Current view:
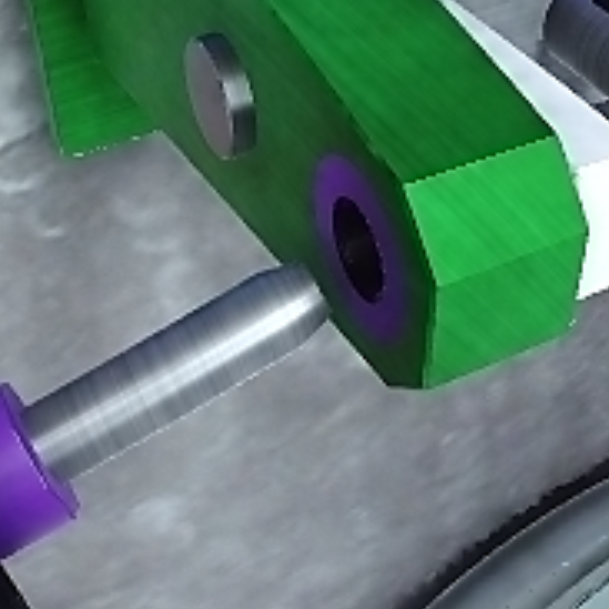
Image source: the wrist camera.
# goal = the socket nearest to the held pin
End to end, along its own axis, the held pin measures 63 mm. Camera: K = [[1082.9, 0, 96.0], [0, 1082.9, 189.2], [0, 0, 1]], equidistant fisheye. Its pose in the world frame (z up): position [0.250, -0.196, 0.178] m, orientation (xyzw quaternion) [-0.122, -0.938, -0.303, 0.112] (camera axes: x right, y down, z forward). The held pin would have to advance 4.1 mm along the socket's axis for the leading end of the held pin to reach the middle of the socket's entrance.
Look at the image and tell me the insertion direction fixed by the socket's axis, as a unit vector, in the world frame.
[-1.00, 0.00, 0.01]

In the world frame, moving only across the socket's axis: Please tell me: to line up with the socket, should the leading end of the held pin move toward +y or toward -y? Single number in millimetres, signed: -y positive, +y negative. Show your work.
Move toward the bottom of the picture ≈ -2.0 mm, along [0.01, 0.71, 0.71]
Move further from the camera ≈ -2.7 mm, along [-0.01, 0.71, -0.71]
y: -2.0 × 0.71 + -2.7 × 0.71 = -3.3 mm
So: 3.3

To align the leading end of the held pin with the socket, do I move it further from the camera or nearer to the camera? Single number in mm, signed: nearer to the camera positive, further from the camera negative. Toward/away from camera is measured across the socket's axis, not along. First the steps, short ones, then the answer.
Leading end at (316, 287), socket at (358, 250)
Gap along the axis ≈ 4.1 mm
Pushed straight in, it lands at (356, 273)
Its miss has a component of 9.7 px further from the camera
Scale that way ≈ 3.6 px/mm
Offset = 9.7 / 3.6 = 2.7 mm
So: 2.7

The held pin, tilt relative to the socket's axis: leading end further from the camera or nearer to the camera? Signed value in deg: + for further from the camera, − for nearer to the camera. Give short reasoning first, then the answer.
If it were straight, the held pin would be seen about 73° from end-on
It's seen about 82° from end-on
Its tail end leans 82 - 73 = 9° further from the camera, so its leading end points nearer to the camera
So: -9

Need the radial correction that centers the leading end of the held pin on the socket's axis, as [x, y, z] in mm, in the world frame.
[0.0, -3.3, 0.5]

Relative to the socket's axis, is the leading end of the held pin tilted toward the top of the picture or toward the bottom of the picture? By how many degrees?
12° up

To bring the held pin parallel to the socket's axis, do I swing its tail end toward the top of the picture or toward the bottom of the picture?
Up

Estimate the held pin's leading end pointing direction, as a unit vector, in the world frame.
[-0.97, -0.25, -0.04]

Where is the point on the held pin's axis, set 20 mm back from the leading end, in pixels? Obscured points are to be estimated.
(126, 399)

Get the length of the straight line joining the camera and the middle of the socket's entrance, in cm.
9.8 cm

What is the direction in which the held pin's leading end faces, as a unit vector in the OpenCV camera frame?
[0.86, -0.50, 0.02]
